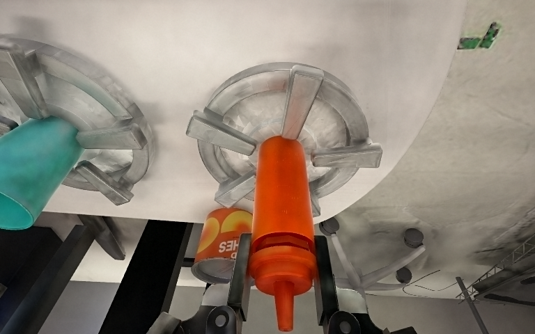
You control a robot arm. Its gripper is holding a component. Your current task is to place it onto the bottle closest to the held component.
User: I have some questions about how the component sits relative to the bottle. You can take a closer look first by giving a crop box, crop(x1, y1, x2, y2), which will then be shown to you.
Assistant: crop(180, 174, 340, 334)
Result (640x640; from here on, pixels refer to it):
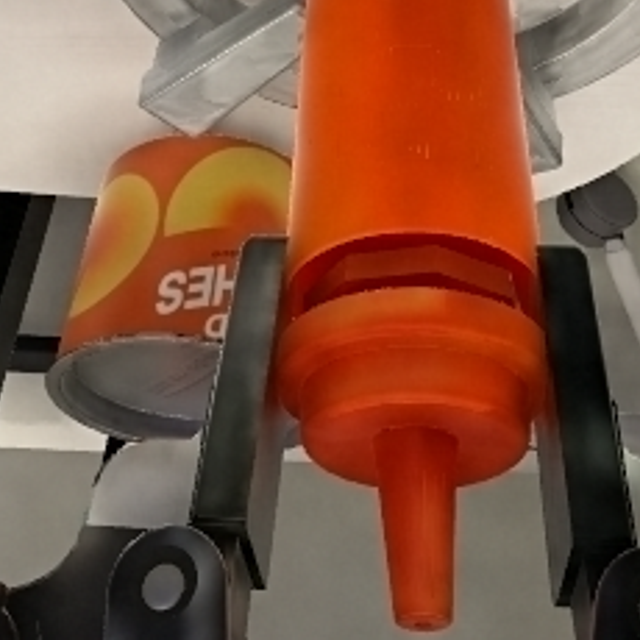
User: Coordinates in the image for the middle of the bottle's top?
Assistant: [413, 329]
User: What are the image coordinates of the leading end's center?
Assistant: [413, 353]
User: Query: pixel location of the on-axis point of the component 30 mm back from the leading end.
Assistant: [414, 621]
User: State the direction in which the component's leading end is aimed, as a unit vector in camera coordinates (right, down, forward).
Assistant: [0.04, -0.69, 0.72]
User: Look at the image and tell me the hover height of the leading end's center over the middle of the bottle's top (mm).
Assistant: 3 mm
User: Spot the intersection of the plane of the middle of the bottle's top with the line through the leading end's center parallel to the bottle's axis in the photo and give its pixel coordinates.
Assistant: [413, 330]
